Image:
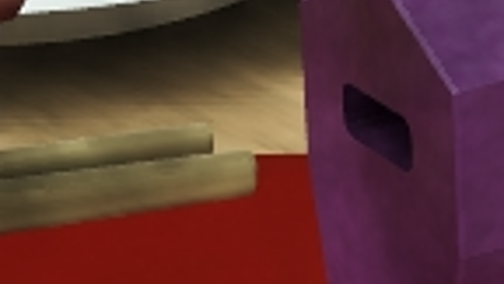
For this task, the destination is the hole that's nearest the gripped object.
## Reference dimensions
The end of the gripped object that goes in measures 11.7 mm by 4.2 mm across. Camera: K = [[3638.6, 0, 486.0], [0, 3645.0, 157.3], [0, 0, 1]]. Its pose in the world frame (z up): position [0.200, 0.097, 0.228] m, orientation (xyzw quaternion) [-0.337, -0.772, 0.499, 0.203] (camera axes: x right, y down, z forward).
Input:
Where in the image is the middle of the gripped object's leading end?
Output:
(226, 158)
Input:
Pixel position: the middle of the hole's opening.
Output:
(376, 127)
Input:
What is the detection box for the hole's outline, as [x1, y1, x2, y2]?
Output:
[342, 83, 412, 171]
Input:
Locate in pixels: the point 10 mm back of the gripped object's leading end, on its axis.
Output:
(134, 172)
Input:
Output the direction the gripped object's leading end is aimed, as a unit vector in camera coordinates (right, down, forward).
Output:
[0.81, -0.12, 0.57]
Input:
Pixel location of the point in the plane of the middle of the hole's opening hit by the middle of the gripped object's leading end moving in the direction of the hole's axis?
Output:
(396, 112)
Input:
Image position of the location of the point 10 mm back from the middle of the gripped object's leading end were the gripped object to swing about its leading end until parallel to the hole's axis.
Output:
(132, 184)
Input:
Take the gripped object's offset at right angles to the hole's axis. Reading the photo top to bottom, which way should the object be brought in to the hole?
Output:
Toward the bottom
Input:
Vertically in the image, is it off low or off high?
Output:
High
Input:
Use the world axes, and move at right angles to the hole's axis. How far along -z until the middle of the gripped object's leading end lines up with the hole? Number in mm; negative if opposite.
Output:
3
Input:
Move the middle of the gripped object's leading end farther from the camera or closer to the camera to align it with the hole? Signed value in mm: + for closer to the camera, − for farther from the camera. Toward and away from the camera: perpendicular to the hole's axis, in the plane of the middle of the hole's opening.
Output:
-5
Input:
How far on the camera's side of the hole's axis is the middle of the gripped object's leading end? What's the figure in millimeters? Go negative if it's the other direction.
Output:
5
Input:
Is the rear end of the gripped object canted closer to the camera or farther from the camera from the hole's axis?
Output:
closer
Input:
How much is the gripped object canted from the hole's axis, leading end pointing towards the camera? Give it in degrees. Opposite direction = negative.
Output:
-6
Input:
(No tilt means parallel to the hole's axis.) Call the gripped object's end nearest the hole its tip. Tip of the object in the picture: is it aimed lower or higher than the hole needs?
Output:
lower
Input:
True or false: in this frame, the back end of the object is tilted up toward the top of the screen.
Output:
True
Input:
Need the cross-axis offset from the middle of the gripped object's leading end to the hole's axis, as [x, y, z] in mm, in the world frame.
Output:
[-1.0, -3.8, -3.0]
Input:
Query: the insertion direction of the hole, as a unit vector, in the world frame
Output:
[-0.97, 0.25, 0.00]
